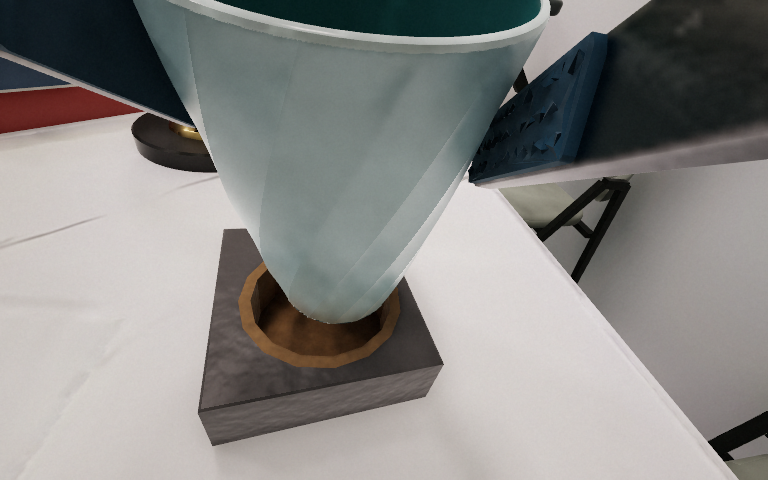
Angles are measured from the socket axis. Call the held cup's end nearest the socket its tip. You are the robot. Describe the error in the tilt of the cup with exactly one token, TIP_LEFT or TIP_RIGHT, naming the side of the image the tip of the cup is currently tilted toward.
TIP_RIGHT
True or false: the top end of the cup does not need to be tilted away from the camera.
False
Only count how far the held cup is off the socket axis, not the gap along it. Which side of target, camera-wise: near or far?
Far.
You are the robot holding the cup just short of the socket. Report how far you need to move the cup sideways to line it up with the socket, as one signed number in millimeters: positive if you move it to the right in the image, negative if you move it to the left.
-6 mm
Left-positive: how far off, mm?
-6 mm
